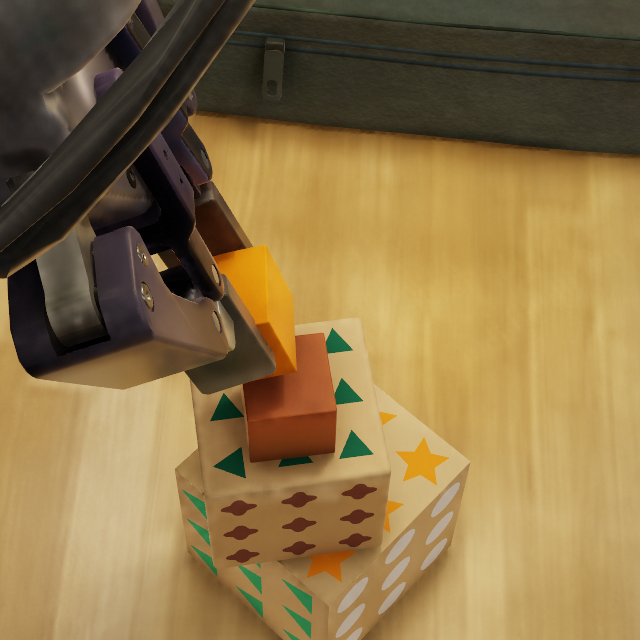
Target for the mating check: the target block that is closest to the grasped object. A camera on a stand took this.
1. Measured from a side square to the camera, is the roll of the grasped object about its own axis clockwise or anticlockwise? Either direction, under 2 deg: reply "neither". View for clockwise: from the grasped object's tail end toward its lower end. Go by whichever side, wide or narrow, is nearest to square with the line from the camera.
clockwise
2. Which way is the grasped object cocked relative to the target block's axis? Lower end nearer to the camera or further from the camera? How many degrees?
nearer, 3 deg
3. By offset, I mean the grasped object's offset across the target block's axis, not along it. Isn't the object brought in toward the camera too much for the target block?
No
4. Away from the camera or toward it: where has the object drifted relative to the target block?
Away from it
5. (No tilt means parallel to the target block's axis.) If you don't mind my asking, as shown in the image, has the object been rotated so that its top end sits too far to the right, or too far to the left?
Its top end sits 17° too far to the left.
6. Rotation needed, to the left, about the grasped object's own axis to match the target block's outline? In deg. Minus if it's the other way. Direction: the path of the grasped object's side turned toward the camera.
-5
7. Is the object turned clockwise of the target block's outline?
Yes.
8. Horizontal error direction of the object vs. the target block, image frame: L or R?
L
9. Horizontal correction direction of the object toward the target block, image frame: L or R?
R
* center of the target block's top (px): (286, 375)
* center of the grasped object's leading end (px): (251, 342)
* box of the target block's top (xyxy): [236, 331, 338, 421]
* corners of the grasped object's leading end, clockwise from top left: (207, 314), (293, 296), (297, 372), (208, 390)
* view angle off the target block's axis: 30 deg
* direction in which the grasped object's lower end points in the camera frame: [0.27, 0.54, 0.80]
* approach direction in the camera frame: [-0.02, 0.53, 0.85]
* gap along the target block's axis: 4.9 mm
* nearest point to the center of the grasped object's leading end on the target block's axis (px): (286, 366)
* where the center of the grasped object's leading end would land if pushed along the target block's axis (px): (251, 351)
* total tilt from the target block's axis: 17 deg
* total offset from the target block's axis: 12.3 mm
